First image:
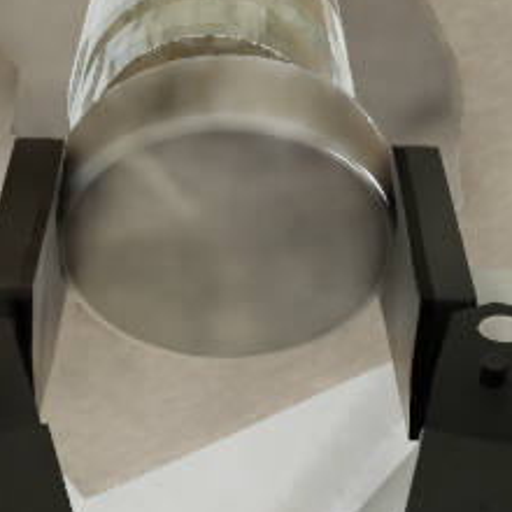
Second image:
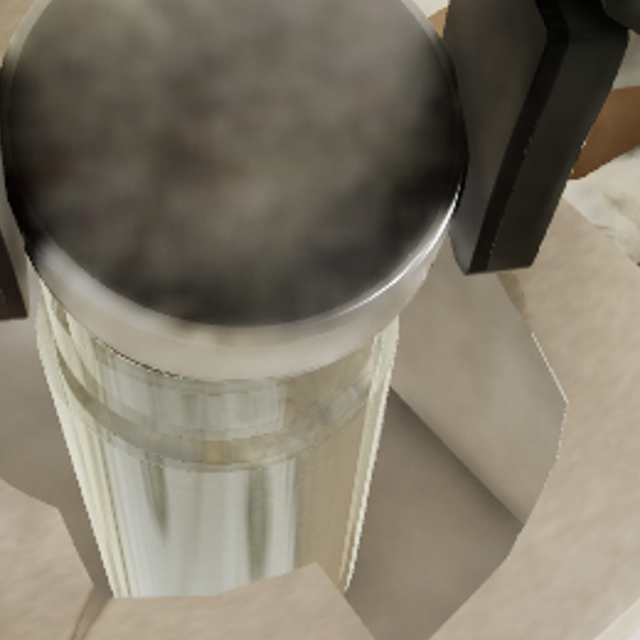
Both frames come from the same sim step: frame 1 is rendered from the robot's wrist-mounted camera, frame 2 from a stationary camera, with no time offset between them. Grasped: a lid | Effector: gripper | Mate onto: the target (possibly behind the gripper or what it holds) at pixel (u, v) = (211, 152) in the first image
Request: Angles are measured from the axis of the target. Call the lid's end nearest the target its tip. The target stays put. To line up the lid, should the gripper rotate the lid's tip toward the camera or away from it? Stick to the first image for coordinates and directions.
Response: Rotate the tip 15° away from the camera.
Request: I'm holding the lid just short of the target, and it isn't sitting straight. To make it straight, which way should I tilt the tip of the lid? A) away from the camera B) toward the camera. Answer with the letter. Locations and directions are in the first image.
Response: A
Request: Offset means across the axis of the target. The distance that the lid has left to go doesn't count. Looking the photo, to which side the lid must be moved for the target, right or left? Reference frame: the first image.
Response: Left
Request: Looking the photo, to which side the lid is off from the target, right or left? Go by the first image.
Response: Right
